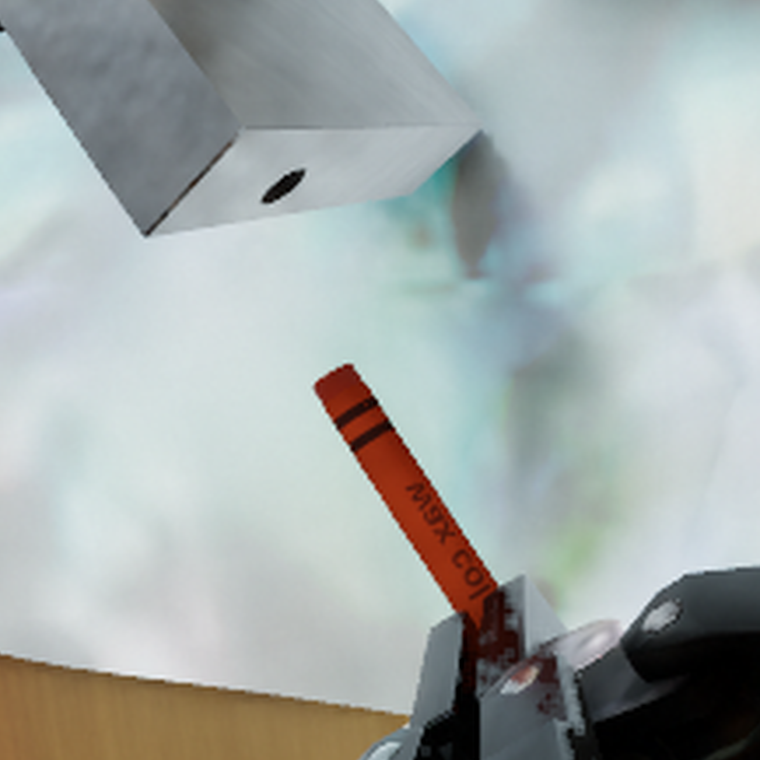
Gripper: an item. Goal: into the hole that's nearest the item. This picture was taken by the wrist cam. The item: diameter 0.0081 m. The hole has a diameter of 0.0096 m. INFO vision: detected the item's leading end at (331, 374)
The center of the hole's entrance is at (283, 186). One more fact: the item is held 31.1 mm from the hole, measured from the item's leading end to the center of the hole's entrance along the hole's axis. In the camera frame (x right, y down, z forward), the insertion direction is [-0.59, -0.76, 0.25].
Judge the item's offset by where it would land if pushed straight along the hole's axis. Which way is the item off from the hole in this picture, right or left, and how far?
Left, 12 mm
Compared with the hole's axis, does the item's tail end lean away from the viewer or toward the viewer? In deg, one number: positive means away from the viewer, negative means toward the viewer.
-3
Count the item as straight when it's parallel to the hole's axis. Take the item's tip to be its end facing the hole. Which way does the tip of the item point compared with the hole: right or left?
Right
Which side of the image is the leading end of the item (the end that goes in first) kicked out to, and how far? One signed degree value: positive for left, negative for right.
-4°
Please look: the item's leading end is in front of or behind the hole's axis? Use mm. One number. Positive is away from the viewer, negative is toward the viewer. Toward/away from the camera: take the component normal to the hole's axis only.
-3
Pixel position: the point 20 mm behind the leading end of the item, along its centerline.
(397, 478)
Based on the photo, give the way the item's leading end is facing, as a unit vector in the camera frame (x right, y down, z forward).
[-0.53, -0.79, 0.31]
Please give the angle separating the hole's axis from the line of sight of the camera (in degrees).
73°
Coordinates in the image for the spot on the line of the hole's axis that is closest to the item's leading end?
(393, 330)
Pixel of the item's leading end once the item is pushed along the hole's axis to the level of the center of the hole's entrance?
(222, 226)
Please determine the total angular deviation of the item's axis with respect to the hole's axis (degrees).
5°
